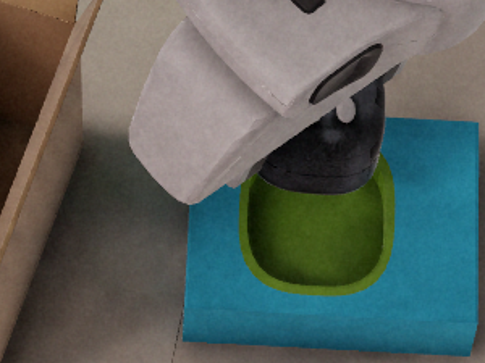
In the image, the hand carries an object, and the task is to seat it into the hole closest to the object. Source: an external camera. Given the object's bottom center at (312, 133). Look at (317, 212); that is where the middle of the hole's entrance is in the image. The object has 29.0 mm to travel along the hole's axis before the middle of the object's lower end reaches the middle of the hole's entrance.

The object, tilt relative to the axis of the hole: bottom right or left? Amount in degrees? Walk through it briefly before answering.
Bottom at (312, 133)
10 mm back along its center line: (315, 117)
If it were straight, that would be at (313, 121)
The difference has a component of 1.0 px right
At about 2.48 px/mm, that's 1.0 / 2.48 = 0.4 mm
Its back end leans asin(0.4 / 10) = 2° that way, so its bottom points left
Answer: left, 2°

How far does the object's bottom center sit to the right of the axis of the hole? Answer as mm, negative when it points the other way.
-6.1

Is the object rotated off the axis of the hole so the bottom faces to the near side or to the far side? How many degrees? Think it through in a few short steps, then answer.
If it were straight, the object would be seen about 30° from end-on
It's seen about 39° from end-on
Its back end leans 39 - 30 = 9° to the far side, so its bottom points to the near side
Answer: near side, 9°

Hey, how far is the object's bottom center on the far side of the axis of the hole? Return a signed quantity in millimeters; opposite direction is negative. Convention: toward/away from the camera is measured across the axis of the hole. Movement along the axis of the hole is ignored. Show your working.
Bottom at (312, 133), hole at (317, 212)
Gap along the axis ≈ 29.0 mm
Pushed straight in, it lands at (308, 167)
Its miss has a component of 43.0 px to the far side
Scale that way ≈ 2.12 px/mm
Offset = 43.0 / 2.12 = 20.3 mm
Answer: 20.3
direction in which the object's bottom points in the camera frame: [-0.11, 0.60, 0.79]
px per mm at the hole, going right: 2.4
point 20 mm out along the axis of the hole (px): (320, 189)
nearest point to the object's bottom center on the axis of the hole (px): (321, 178)
